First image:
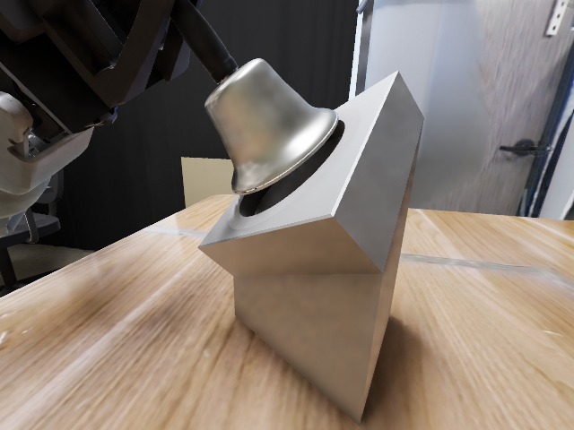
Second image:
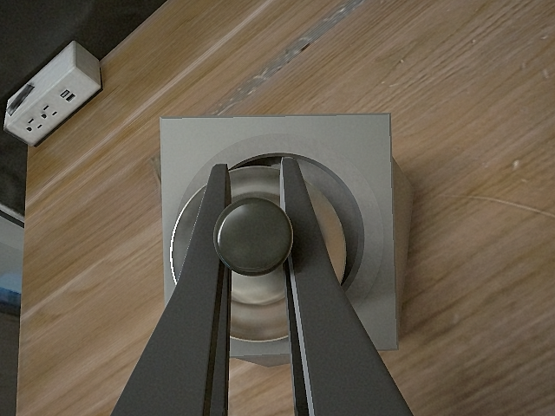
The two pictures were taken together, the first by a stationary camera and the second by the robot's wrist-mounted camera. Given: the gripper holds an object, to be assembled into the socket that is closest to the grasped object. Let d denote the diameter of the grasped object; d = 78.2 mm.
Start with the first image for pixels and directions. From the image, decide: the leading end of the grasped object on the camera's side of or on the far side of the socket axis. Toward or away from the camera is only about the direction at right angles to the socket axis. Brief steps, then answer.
Leading end at [282, 152], socket at [287, 166]
Gap along the axis ≈ 5.6 mm
Pushed straight in, it lands at [288, 159]
Its miss has a component of 4.7 px away from the camera
Scale that way ≈ 0.42 px/mm
Offset = 4.7 / 0.42 = 11.2 mm
Answer: far side

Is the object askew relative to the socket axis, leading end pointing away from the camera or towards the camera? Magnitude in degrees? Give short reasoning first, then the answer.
If it were straight, the object would be seen about 78° from end-on
It's seen about 74° from end-on
Its back end leans 78 - 74 = 4° towards the camera, so its leading end points away from the camera
Answer: 4° away
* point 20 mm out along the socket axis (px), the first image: [264, 140]
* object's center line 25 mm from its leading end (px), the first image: [258, 117]
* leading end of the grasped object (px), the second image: [258, 252]
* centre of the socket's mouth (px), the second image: [280, 238]
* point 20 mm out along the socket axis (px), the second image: [283, 240]
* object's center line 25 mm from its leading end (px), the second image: [258, 250]
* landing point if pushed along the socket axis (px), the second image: [258, 251]
